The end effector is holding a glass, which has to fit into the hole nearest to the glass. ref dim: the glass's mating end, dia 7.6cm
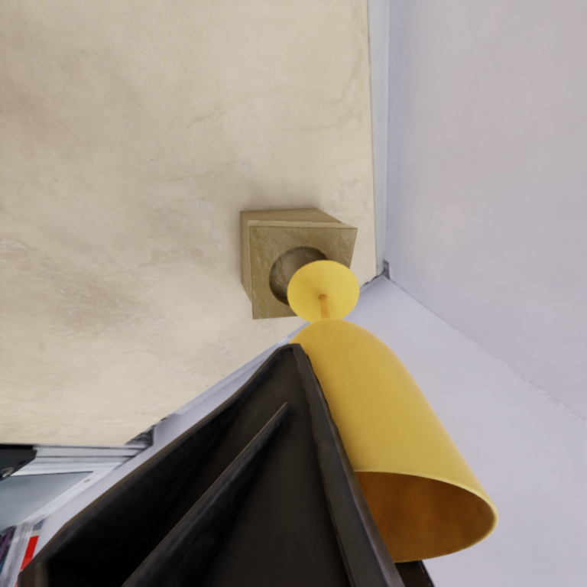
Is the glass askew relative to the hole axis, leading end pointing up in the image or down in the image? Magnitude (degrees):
0°

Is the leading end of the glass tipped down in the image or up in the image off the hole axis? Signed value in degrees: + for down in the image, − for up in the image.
0

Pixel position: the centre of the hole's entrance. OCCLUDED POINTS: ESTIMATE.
(301, 278)

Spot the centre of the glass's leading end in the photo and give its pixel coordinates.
(322, 293)

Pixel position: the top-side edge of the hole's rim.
(302, 246)

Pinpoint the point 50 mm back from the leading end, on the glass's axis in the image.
(326, 321)

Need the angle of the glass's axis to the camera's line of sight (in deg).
29°

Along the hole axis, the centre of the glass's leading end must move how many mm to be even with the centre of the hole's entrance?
Can't tell exactly at this size: probably 30 to 56 mm. A closer look would settle it.

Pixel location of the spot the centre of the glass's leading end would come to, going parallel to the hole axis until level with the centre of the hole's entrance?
(312, 279)

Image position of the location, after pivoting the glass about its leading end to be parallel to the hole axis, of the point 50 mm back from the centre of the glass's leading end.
(342, 320)

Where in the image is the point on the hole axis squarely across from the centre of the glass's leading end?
(310, 293)
